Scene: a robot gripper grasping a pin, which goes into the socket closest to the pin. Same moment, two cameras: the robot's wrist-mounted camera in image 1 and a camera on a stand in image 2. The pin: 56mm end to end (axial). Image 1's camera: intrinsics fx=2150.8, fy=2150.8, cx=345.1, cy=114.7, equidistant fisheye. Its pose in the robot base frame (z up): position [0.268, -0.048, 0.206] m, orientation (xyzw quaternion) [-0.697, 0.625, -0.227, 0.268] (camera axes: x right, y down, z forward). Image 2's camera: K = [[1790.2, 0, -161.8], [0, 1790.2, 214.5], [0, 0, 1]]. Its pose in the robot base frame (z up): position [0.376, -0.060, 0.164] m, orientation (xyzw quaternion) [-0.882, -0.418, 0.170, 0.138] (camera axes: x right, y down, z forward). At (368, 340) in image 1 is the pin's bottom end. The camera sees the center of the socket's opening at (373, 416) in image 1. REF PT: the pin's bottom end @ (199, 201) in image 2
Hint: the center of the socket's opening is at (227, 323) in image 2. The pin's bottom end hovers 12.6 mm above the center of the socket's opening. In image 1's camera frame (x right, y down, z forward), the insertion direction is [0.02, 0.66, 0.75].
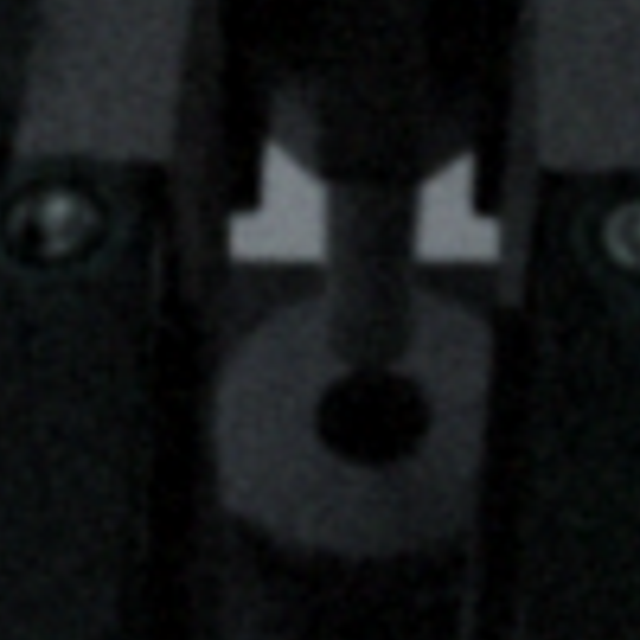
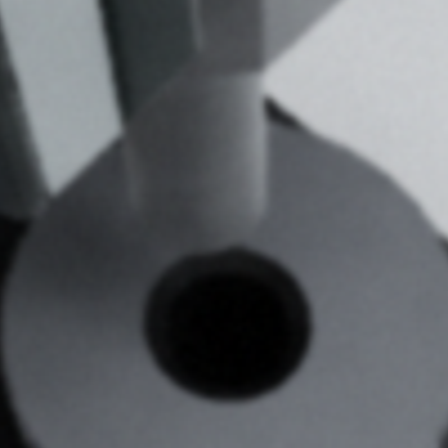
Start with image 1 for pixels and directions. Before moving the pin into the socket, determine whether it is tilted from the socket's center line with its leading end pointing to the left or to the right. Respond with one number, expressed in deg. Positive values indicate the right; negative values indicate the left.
-1
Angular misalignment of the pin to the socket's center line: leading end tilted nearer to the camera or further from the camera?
Further
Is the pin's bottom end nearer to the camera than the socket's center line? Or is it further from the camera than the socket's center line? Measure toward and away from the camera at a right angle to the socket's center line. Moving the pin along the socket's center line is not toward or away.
Nearer
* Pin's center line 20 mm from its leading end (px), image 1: (372, 157)
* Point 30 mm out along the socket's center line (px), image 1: (368, 152)
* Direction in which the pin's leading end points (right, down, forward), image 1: [0.00, 0.64, 0.77]
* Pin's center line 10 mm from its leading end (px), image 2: (189, 105)
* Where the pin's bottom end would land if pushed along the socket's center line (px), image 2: (199, 295)
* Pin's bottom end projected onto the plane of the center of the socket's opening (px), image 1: (370, 440)
